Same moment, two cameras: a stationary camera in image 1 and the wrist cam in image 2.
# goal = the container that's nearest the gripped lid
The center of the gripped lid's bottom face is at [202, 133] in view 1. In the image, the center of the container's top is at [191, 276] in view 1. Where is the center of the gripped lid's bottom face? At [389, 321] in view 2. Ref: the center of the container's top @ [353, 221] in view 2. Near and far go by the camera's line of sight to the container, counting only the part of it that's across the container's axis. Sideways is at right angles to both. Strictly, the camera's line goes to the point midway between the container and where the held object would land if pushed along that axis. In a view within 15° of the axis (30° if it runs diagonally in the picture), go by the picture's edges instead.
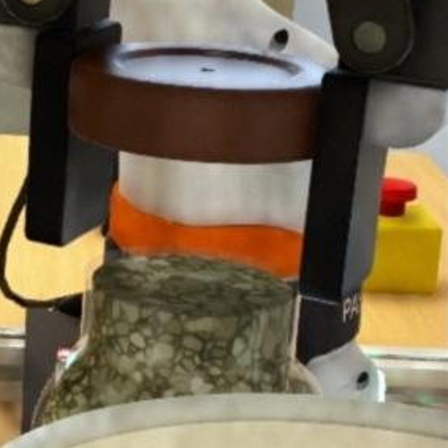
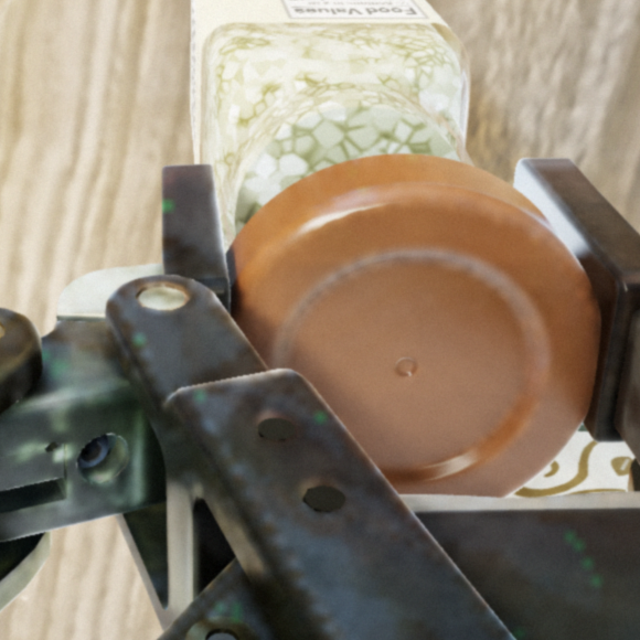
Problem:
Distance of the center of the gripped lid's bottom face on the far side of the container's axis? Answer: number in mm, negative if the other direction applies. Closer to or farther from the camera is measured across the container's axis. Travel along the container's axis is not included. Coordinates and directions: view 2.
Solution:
+2.2

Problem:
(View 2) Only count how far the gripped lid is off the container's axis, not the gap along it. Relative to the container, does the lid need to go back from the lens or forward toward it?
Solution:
Forward toward the lens, 2.2 mm.

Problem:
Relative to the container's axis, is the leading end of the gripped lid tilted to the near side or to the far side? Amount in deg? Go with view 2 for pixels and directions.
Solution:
1 degree to the far side
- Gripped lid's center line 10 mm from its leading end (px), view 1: [207, 74]
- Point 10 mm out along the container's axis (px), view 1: [196, 220]
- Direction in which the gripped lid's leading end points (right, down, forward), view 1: [-0.04, 0.97, 0.24]
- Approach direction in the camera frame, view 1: [-0.04, 0.96, 0.26]
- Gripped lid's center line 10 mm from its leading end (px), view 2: [405, 363]
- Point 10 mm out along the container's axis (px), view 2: [365, 251]
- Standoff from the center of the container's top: 25.5 mm
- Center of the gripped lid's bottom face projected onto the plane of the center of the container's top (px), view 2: [356, 235]
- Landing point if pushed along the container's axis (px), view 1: [190, 279]
